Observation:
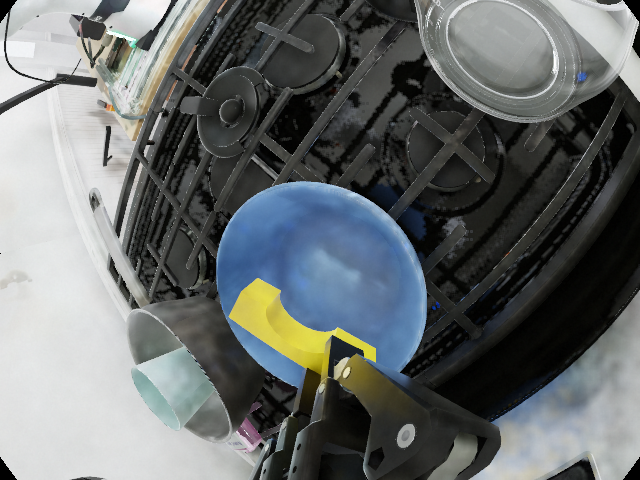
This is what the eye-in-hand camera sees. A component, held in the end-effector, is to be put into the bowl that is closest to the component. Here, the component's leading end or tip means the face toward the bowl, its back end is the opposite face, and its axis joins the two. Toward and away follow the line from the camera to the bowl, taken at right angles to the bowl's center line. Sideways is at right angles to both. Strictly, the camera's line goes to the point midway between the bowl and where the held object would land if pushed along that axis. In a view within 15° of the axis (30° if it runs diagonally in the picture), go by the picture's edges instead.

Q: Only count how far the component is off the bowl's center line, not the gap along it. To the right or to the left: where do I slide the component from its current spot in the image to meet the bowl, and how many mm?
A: To the left, 13.4 mm
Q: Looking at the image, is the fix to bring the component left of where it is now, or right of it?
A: The fix is to bring it left.
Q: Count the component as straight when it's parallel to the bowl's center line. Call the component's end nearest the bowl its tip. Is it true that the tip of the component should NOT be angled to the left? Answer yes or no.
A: yes
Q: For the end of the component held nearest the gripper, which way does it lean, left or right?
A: right
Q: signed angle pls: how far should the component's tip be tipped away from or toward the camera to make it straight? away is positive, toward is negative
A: -8.0°
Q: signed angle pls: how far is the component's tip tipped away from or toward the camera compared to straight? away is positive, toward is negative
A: +8.0°
